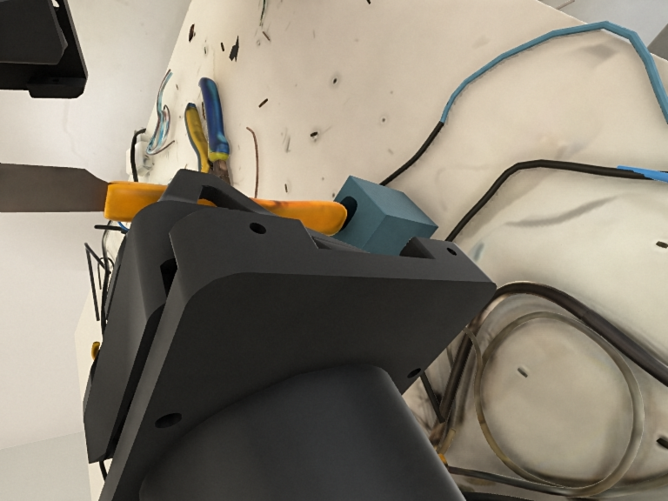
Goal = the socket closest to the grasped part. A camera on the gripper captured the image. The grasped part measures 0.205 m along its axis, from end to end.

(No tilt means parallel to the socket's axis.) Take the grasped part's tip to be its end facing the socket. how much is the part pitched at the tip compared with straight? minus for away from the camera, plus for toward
+2°
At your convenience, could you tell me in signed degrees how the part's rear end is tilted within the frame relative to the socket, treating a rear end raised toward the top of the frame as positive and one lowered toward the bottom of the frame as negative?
-5°
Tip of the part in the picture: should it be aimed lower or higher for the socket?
lower
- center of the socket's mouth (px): [343, 214]
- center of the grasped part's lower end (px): [340, 220]
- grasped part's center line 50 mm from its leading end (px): [251, 213]
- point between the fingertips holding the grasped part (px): [191, 191]
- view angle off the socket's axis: 45°
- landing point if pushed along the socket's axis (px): [342, 220]
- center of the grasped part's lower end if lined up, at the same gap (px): [341, 213]
